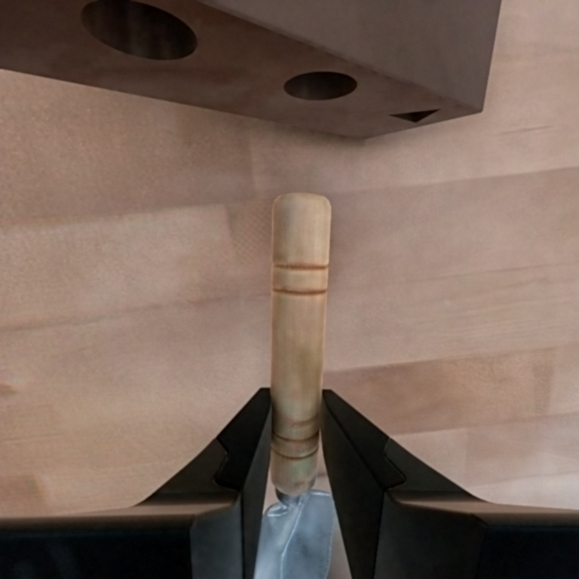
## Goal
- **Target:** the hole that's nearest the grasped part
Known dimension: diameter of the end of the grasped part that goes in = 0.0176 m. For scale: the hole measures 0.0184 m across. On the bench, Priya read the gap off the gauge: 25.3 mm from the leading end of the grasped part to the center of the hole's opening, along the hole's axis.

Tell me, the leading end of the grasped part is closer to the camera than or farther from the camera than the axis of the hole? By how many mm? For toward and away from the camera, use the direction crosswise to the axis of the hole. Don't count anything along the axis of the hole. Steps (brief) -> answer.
Leading end at (301, 194), hole at (319, 87)
Gap along the axis ≈ 25.3 mm
Pushed straight in, it lands at (303, 95)
Its miss has a component of 7.4 px farther from the camera
Scale that way ≈ 1.46 px/mm
Offset = 7.4 / 1.46 = 5.1 mm
Final answer: farther, 5.1 mm
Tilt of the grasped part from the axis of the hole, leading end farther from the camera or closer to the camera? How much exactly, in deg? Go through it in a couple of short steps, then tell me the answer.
If it were straight, the grasped part would be seen about 88° from end-on
It's seen about 83° from end-on
Its rear end leans 88 - 83 = 5° closer to the camera, so its leading end points farther from the camera
Final answer: farther, 5°
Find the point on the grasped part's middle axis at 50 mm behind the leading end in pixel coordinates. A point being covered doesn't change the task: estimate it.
(298, 355)
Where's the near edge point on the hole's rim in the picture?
(321, 71)
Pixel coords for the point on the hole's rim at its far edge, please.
(318, 100)
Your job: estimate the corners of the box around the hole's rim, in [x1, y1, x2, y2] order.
[283, 71, 357, 100]
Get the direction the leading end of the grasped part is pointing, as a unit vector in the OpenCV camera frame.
[0.02, -0.98, -0.19]
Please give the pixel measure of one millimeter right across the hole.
4.0
